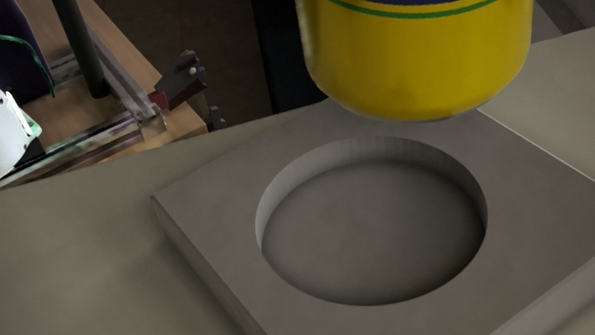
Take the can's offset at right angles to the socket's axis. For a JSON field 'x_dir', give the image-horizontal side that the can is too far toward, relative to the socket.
right
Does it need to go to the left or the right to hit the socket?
left
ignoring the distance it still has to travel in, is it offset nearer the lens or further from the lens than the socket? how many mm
further from the lens, 27.4 mm
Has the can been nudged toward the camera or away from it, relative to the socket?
Away from it
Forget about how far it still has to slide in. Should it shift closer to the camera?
Yes
